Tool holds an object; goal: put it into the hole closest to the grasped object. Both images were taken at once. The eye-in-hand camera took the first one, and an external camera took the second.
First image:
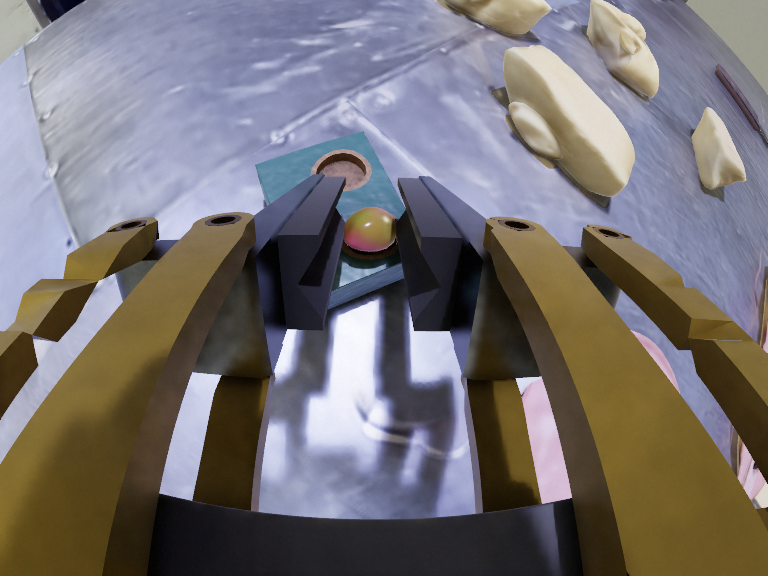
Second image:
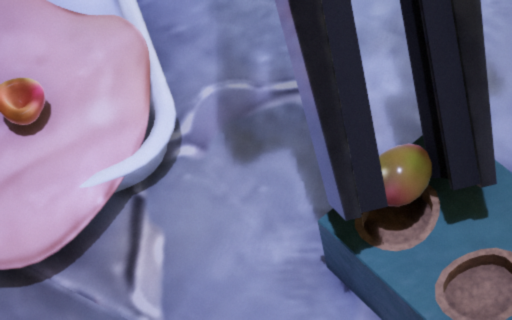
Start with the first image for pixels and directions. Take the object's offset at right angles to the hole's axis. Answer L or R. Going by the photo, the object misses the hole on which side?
L
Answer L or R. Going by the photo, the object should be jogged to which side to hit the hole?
R
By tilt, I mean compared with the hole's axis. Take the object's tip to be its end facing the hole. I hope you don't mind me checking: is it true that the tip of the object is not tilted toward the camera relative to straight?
No
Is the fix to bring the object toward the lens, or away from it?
Away from the lens, 5 mm.
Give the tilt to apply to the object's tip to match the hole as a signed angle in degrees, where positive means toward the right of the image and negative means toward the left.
+8°
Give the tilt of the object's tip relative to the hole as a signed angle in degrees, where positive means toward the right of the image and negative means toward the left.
-8°
